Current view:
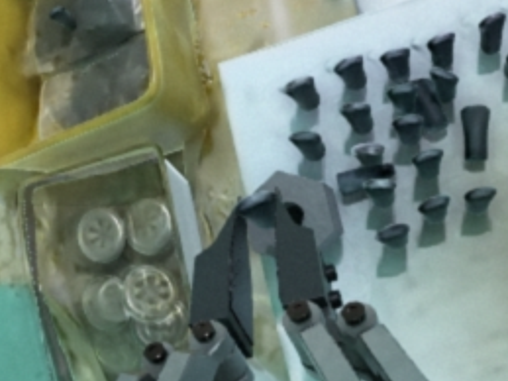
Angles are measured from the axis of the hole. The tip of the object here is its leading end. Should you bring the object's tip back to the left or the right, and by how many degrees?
The right, 4.7°
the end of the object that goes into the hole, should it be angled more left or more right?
right
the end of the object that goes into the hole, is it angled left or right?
left
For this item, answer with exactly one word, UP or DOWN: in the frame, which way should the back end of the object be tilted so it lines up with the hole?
DOWN
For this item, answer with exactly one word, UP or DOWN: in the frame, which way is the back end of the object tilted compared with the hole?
UP
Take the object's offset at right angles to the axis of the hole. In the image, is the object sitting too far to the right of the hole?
No
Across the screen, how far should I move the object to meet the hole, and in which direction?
1.6 mm to the right
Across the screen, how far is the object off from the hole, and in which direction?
1.6 mm to the left
